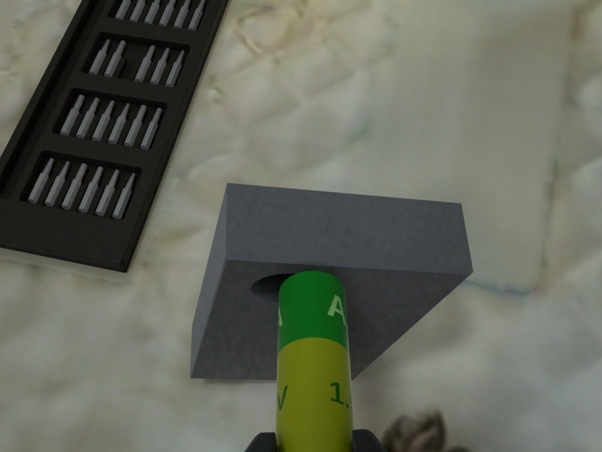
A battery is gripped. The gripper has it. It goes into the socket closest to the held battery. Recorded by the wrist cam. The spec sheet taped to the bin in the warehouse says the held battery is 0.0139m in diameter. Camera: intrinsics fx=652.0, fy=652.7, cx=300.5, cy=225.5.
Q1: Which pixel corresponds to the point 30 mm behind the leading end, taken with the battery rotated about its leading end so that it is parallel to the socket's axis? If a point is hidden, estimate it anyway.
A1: [319, 433]
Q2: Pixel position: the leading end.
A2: [312, 288]
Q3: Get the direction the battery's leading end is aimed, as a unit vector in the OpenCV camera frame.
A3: [0.00, -0.68, 0.73]
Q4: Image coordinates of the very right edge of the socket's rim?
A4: [325, 287]
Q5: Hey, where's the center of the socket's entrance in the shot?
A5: [288, 288]
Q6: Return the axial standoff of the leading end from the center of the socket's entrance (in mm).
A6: 3 mm
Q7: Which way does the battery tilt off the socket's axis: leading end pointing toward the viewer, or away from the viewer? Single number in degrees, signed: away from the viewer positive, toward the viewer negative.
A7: 19
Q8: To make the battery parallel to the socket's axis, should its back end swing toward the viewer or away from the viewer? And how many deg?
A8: away, 19°
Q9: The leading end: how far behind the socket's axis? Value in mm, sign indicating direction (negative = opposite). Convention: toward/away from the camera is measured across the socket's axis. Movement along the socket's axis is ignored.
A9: -8
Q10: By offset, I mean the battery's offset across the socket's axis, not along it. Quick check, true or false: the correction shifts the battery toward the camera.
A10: False
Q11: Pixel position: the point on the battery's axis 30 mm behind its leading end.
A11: [314, 413]
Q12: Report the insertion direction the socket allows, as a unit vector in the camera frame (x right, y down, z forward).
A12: [-0.04, -0.88, 0.47]
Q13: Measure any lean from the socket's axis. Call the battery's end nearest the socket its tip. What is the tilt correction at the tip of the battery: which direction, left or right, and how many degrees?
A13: Left, 2°
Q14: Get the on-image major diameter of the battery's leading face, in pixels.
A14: 65 px
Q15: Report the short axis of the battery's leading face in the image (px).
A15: 43 px
